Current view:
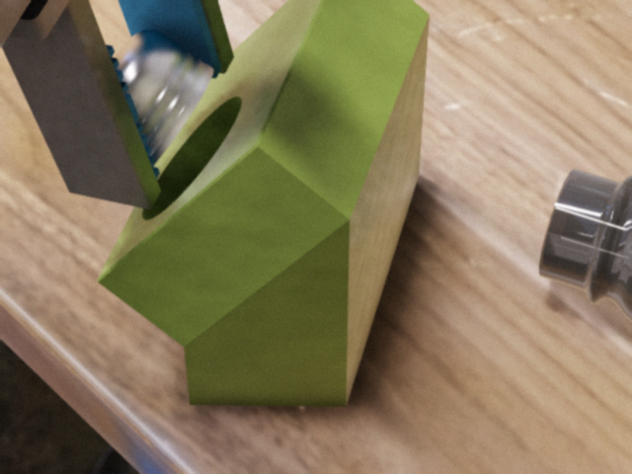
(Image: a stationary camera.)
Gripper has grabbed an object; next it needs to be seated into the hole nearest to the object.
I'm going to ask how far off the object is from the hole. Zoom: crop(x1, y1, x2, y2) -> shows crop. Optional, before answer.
crop(80, 0, 360, 280)
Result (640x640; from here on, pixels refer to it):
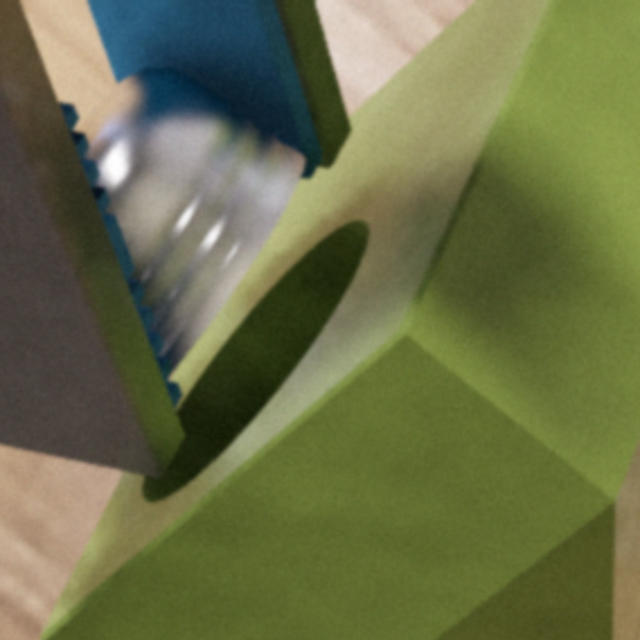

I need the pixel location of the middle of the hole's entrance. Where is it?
(254, 360)

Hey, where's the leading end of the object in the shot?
(213, 285)

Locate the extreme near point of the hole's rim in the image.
(283, 383)

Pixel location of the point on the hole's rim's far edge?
(228, 338)

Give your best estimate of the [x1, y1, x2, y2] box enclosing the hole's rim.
[142, 219, 368, 502]

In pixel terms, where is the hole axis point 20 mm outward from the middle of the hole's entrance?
(109, 245)

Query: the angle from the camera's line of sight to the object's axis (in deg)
83°

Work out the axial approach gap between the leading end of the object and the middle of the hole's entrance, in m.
0.009 m

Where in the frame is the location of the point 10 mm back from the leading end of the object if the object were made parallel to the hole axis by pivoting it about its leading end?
(140, 228)

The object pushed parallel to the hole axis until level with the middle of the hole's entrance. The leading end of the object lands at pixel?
(277, 336)

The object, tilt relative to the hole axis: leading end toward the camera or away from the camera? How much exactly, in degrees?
toward, 4°

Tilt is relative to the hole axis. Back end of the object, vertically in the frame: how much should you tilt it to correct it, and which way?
3°, up

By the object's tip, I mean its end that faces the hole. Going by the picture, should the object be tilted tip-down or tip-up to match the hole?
tip-down

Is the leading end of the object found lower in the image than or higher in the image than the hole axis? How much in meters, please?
higher, 0.004 m
